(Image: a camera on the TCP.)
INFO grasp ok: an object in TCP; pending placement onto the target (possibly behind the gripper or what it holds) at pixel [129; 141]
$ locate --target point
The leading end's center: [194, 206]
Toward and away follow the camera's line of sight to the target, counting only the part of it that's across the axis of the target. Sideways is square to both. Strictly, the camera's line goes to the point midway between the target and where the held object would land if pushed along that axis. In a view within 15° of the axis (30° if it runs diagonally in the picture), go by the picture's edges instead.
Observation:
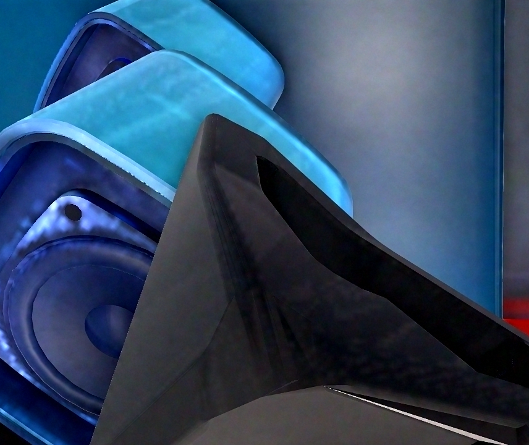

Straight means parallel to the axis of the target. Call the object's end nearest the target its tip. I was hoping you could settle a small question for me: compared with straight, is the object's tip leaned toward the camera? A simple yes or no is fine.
No
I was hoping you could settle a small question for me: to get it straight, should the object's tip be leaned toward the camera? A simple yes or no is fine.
Yes
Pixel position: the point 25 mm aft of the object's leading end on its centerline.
[168, 249]
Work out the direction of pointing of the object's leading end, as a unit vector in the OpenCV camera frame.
[0.24, -0.45, 0.86]
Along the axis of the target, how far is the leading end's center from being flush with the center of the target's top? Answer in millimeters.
33.6 mm
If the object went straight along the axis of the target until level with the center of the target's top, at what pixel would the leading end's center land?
[225, 157]
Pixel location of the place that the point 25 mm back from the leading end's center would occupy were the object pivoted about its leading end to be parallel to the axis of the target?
[162, 256]
